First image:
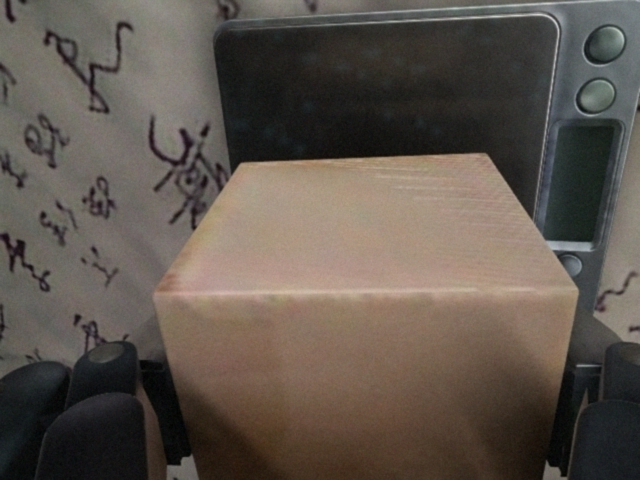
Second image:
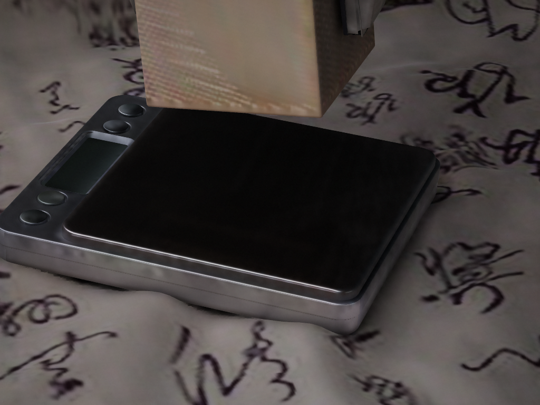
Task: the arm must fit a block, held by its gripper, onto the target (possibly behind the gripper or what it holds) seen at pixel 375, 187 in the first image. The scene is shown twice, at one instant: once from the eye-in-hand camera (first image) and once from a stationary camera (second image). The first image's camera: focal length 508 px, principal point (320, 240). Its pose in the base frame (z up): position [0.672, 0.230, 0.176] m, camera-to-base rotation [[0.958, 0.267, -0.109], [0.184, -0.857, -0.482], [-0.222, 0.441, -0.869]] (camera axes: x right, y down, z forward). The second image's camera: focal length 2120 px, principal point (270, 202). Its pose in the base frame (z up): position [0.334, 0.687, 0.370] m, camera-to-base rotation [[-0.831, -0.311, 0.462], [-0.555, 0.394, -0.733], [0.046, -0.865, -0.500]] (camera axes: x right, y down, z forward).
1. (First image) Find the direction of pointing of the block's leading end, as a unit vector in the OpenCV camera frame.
[0.08, -0.46, 0.88]
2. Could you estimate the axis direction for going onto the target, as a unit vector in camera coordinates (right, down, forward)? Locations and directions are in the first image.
[0.22, -0.44, 0.87]
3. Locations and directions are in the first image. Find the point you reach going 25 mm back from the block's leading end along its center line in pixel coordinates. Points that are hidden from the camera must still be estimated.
(363, 319)
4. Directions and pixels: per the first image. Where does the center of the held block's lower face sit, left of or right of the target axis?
right
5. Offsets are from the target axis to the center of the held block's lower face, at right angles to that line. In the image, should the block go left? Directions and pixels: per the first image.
Yes
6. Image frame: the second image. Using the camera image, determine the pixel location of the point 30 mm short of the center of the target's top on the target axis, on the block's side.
(259, 107)
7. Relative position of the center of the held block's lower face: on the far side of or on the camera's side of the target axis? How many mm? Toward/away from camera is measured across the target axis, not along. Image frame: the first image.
6.5 mm to the far side
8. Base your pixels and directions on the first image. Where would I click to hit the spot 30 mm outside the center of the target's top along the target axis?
(361, 226)
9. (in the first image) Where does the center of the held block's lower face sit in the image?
(363, 263)
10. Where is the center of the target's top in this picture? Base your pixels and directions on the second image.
(255, 187)
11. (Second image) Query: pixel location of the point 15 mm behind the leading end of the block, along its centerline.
(259, 34)
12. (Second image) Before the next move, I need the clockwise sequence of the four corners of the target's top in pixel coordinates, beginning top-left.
(171, 95), (440, 150), (354, 294), (55, 227)
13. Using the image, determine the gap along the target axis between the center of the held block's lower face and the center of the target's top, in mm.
37.8
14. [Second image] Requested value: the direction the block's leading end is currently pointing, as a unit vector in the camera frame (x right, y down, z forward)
[0.08, 0.89, 0.44]
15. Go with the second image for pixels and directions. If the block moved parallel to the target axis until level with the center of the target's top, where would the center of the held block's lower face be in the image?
(258, 176)
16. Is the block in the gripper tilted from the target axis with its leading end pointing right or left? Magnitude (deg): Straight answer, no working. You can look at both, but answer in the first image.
8.0° left
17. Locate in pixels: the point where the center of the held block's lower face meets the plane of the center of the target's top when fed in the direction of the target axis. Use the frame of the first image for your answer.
(380, 208)
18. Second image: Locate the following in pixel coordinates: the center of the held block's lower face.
(263, 76)
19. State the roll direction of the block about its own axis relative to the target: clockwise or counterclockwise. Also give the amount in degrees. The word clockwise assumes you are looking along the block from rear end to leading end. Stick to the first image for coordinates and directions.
0.2° counterclockwise
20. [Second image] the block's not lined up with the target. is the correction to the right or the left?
to the left
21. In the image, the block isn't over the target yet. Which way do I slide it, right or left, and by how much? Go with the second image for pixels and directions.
Left, 0.7 mm
